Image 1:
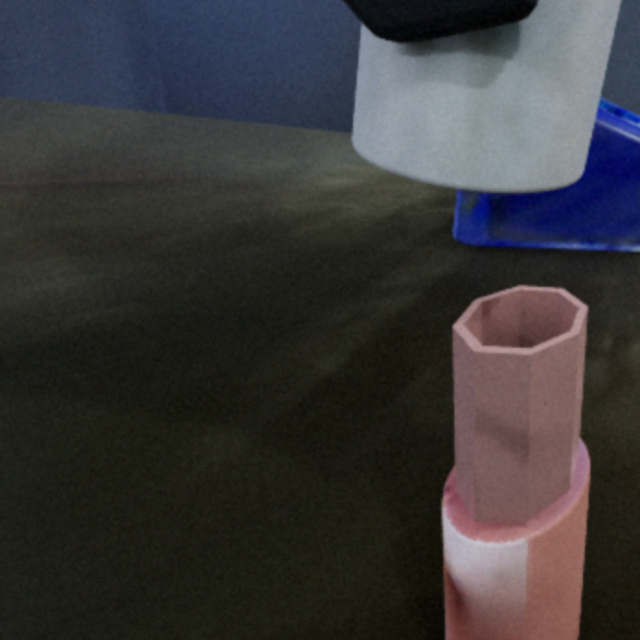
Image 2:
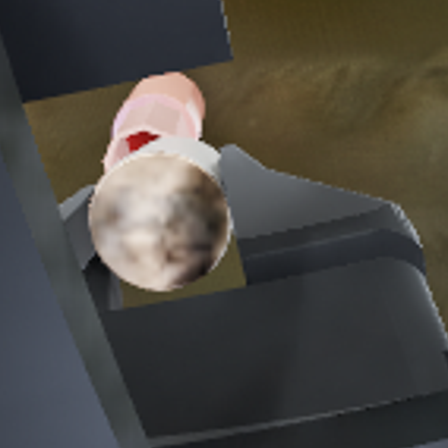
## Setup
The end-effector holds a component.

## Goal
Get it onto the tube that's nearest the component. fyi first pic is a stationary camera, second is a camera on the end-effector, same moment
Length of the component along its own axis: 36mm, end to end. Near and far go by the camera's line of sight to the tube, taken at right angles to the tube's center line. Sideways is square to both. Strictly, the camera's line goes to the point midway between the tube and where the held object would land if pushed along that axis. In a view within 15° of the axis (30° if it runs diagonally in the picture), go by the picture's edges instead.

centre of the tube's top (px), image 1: [524, 315]
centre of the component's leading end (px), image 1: [480, 156]
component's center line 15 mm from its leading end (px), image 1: [498, 40]
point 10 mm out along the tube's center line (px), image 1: [526, 261]
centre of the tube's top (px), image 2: [144, 163]
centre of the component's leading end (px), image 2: [178, 194]
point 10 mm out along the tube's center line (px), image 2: [140, 174]
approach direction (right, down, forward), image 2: [0.01, -0.08, 1.00]
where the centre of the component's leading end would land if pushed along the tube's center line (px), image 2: [184, 162]
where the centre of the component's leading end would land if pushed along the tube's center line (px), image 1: [480, 352]

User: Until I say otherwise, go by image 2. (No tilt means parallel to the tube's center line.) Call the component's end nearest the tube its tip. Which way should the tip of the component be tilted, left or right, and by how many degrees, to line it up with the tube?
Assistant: Left, 4 degrees

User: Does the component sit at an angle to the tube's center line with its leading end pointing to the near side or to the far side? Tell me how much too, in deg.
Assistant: far side, 8 degrees

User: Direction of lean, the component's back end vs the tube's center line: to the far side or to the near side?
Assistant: near side

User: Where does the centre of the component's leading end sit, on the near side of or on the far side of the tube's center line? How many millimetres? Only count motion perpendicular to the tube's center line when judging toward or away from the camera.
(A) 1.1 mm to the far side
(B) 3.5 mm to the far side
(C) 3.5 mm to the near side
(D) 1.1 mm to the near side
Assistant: C
